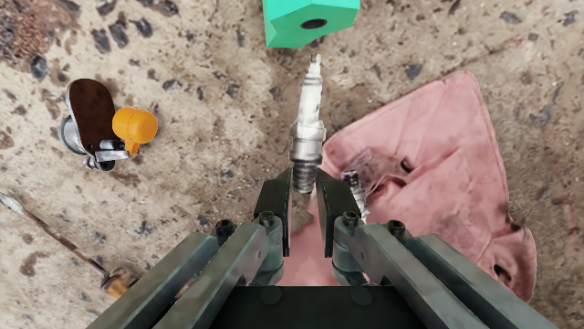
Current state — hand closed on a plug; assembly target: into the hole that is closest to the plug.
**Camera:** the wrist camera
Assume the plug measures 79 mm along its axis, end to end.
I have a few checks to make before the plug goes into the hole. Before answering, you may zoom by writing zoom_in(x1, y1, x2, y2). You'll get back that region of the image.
zoom_in(220, 0, 390, 170)
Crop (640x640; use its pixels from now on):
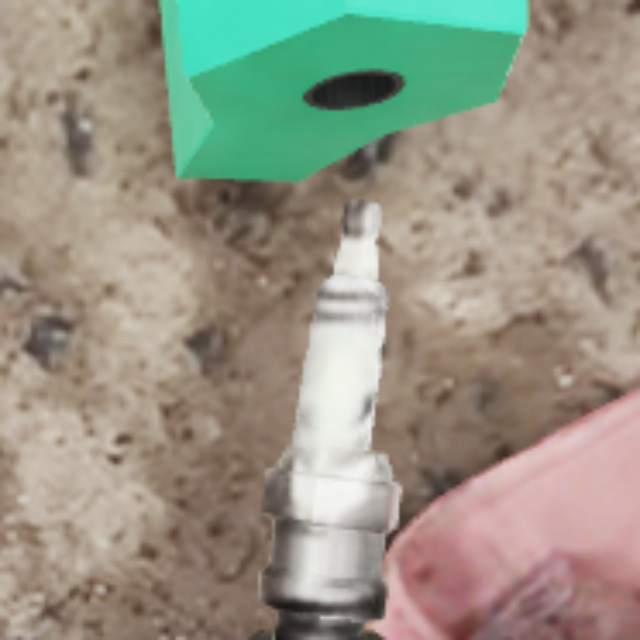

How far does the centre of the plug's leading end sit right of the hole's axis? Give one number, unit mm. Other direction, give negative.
1

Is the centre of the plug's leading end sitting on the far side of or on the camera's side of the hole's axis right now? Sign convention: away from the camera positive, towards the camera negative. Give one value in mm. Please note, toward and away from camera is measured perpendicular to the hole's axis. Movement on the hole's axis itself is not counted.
-9

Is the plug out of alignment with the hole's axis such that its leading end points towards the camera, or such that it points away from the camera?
away

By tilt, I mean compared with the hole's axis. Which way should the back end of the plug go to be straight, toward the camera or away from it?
Away from the camera, by 5°.

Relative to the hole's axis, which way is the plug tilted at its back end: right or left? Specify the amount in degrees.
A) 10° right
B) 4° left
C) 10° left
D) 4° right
C

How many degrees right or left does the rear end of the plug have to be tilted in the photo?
10° right.
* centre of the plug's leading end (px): [362, 206]
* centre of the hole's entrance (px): [353, 91]
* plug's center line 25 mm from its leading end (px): [339, 383]
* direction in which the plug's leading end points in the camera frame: [0.12, -0.98, -0.18]
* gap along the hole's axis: 18 mm
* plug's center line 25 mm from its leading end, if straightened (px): [370, 385]
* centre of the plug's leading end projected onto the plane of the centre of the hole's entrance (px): [356, 66]
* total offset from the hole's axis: 9 mm
